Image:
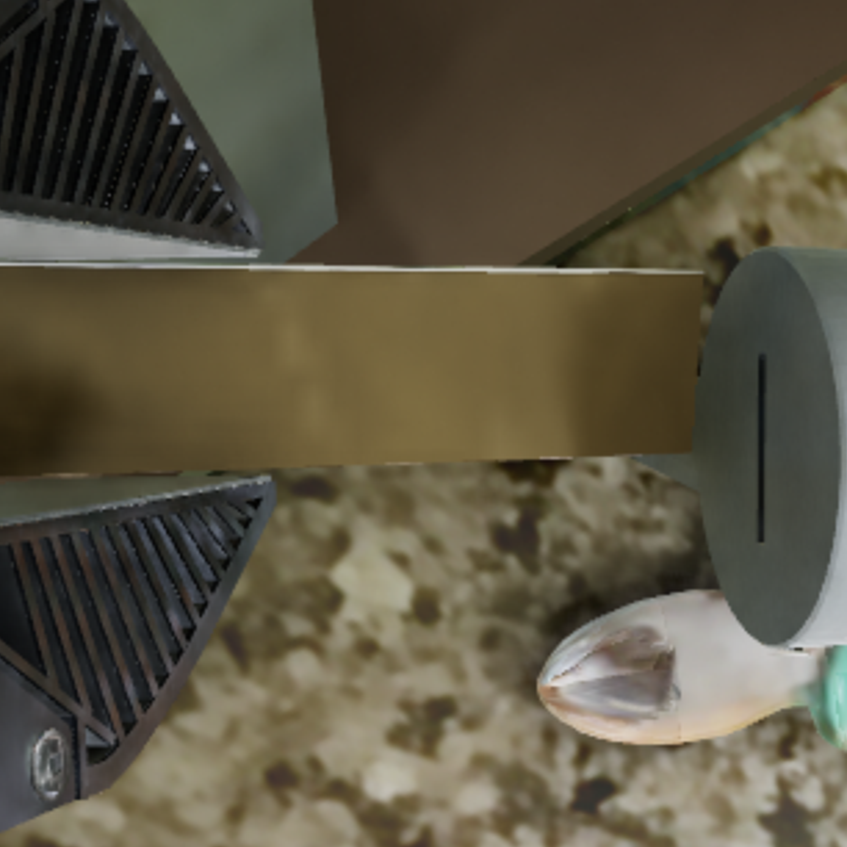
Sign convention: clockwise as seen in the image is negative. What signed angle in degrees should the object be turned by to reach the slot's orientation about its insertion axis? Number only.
12
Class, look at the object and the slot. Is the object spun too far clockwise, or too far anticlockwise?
clockwise
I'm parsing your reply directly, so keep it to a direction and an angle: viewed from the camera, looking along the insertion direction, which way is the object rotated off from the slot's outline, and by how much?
clockwise 12°
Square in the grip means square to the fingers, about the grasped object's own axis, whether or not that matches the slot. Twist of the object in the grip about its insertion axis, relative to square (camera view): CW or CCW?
CW
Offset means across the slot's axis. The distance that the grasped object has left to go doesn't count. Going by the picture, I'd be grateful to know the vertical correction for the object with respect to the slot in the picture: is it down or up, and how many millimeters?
Down, 11 mm
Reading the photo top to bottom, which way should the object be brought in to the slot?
Toward the bottom
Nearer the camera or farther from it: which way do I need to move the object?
Farther from it.
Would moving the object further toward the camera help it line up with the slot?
No
